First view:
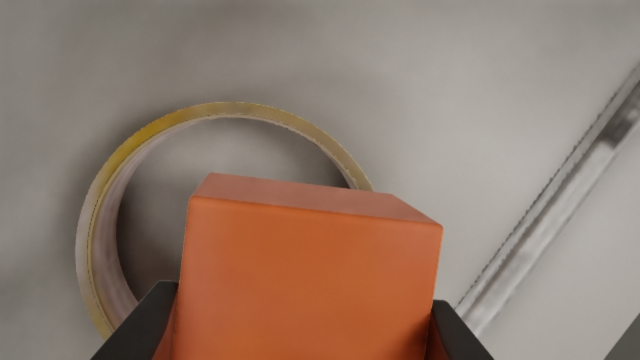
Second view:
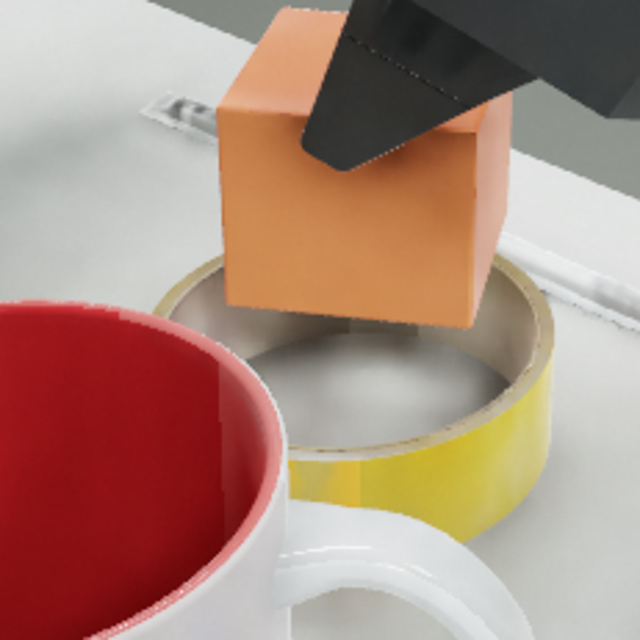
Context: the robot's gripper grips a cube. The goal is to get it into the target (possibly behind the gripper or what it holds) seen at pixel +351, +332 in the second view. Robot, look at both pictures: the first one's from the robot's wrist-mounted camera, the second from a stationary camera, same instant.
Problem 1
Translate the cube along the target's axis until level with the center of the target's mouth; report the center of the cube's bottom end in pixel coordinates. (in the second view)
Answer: (374, 294)
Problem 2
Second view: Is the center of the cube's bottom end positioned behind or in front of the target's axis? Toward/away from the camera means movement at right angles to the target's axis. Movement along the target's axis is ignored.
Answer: behind
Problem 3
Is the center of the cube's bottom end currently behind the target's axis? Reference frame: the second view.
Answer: yes
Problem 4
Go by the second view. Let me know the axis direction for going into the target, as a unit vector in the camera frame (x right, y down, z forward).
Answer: [-0.09, 0.87, 0.48]
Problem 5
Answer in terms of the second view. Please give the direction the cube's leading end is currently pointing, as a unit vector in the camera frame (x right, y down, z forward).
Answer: [-0.09, 0.88, 0.47]
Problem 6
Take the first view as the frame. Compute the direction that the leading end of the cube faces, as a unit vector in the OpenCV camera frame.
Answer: [-0.10, -0.11, 0.99]
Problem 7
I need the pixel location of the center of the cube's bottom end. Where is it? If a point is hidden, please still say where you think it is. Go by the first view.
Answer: (290, 278)
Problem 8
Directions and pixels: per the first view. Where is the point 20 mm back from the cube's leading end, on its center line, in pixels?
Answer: (294, 299)
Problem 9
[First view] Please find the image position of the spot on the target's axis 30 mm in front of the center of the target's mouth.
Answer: (229, 287)
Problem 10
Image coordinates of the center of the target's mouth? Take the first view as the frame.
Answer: (236, 257)
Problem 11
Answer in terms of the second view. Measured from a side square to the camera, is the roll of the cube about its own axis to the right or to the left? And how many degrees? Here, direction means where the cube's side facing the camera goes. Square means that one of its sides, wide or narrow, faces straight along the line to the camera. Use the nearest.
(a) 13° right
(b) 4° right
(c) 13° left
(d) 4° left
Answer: c
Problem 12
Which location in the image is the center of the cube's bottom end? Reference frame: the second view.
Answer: (374, 257)
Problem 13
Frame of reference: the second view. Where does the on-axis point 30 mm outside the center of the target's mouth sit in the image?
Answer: (350, 215)
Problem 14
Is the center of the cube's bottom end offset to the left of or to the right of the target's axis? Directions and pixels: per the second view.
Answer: right
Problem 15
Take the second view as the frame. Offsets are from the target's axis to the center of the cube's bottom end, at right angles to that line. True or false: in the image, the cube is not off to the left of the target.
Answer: True
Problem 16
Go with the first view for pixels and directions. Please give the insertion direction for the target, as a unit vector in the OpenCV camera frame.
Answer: [-0.08, -0.11, 0.99]
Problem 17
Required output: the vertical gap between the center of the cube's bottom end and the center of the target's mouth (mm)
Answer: 10 mm
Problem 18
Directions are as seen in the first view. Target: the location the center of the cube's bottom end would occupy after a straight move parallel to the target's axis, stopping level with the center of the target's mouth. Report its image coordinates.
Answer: (289, 268)
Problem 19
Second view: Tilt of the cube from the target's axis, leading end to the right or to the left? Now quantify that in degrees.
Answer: 0°
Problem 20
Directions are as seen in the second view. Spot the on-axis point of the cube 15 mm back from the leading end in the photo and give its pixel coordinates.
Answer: (374, 199)
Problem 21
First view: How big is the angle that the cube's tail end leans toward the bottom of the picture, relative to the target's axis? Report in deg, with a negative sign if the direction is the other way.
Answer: 0
